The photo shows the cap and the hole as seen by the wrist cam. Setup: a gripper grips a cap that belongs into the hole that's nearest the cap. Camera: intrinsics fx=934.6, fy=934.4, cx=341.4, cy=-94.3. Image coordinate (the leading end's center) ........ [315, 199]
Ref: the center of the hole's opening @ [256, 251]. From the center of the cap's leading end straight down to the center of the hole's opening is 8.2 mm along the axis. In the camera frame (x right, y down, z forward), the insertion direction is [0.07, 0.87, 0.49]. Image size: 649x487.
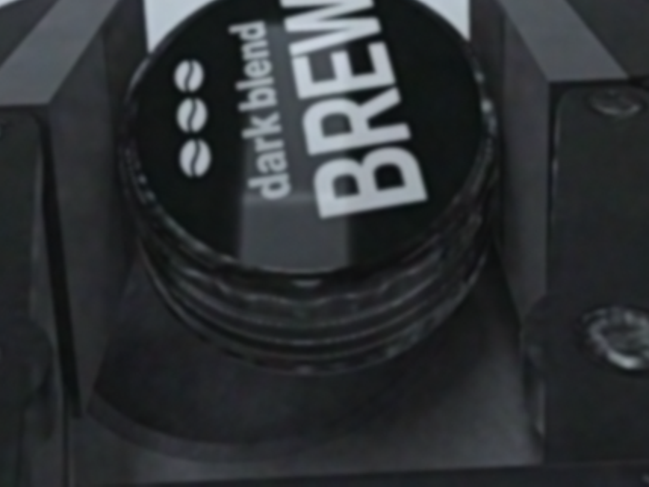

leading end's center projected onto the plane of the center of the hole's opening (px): [321, 251]
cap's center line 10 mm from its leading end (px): [311, 148]
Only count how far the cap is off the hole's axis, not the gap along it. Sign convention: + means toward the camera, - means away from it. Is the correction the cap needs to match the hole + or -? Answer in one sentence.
The correction is -.
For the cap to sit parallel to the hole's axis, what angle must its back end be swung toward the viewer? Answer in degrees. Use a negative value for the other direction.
-13
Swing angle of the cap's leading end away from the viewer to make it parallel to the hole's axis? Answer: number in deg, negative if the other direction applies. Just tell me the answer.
-13
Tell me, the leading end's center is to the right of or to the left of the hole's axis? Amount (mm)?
right, 7.3 mm
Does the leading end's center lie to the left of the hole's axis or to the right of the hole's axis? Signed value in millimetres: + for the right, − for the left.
7.3
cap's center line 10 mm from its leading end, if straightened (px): [307, 132]
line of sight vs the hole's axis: 41°
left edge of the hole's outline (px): [60, 286]
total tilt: 13°
